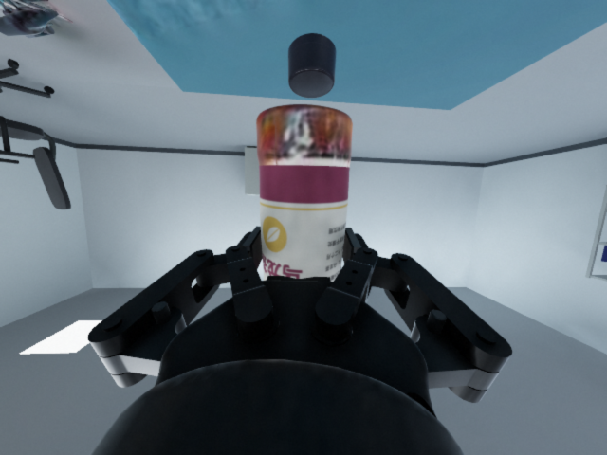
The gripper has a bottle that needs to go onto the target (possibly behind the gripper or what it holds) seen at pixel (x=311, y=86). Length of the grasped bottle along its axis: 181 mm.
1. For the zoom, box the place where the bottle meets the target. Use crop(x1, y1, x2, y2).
crop(140, 30, 400, 290)
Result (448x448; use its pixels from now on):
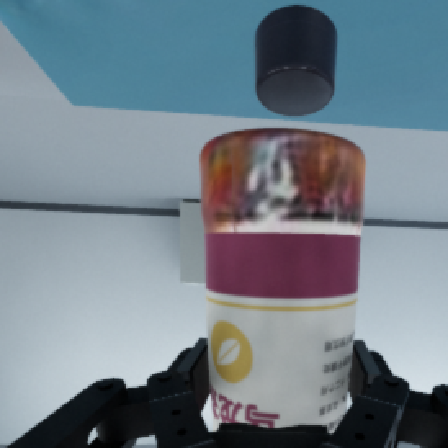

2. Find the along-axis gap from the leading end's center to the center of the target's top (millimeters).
20

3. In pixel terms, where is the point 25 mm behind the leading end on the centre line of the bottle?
(281, 219)

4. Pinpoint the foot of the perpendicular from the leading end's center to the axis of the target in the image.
(292, 152)

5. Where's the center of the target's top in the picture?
(294, 96)

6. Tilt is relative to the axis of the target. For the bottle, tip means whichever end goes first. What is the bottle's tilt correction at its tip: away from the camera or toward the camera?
The tip needs 10° away from the camera.

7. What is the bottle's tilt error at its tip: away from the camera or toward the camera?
The tip is off by 10° toward the camera.

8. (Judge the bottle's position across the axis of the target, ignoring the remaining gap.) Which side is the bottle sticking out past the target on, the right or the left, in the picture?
left

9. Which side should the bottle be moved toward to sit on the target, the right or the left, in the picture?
right

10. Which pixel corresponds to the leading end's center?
(282, 150)

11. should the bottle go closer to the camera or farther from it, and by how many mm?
farther from the camera, 2 mm

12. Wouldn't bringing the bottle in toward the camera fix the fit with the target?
No

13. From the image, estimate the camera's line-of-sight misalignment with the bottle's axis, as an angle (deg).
76
